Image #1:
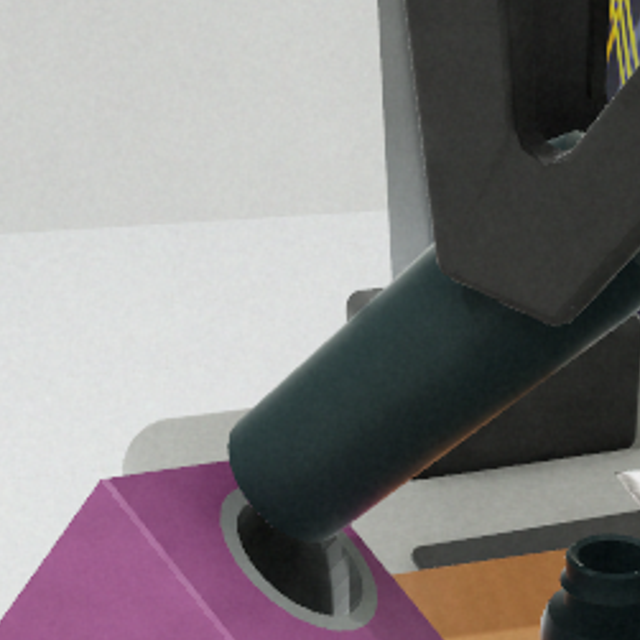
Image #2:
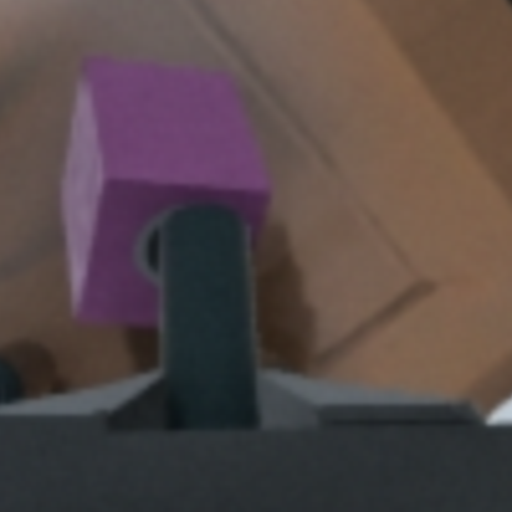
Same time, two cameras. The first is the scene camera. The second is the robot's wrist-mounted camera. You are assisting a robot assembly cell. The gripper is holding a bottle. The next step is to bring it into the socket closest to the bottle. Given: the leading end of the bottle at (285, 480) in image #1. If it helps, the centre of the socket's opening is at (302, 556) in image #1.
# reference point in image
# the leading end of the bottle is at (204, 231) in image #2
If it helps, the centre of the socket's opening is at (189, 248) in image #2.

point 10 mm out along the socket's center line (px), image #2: (196, 277)

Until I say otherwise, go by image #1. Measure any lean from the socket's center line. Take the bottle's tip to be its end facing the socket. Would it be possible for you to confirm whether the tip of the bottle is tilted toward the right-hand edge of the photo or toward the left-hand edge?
It is tilted toward the left-hand edge.

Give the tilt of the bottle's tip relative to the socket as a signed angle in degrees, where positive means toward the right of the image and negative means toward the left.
-9°
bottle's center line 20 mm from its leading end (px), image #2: (207, 305)

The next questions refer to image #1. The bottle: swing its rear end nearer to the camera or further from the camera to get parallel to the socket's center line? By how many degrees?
further, 9 degrees
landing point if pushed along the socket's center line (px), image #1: (264, 505)

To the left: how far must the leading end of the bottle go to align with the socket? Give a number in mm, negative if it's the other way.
-7.9

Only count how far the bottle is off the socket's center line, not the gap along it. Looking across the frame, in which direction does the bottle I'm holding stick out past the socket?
To the left.
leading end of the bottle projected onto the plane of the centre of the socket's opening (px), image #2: (200, 217)
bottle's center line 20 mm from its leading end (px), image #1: (388, 396)
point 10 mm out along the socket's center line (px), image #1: (347, 505)

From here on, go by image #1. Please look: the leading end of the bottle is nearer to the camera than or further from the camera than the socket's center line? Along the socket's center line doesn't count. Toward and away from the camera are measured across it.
further

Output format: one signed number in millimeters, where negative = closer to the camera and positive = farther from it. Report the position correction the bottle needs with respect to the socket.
-3.4

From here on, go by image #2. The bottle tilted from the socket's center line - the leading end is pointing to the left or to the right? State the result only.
right

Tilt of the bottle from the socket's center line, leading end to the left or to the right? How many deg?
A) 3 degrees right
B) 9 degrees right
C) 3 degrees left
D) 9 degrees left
B
